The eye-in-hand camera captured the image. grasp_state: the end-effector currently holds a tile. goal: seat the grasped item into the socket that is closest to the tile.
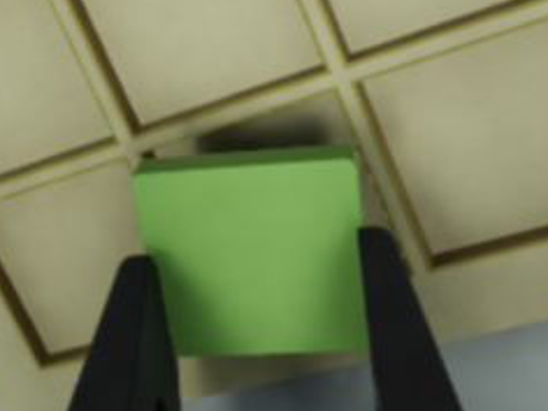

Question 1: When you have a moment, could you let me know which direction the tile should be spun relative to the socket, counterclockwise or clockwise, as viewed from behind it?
Counterclockwise

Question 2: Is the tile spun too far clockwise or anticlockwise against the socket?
clockwise

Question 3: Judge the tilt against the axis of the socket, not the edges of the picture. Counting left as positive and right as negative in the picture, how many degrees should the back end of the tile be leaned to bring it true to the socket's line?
7°

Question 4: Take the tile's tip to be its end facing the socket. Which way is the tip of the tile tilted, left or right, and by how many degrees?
Left, 7 degrees

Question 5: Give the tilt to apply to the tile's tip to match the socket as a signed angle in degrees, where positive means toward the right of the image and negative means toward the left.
+7°

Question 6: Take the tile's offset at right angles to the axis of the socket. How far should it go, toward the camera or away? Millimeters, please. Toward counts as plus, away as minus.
-2 mm

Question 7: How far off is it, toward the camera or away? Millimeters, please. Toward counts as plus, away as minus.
+2 mm
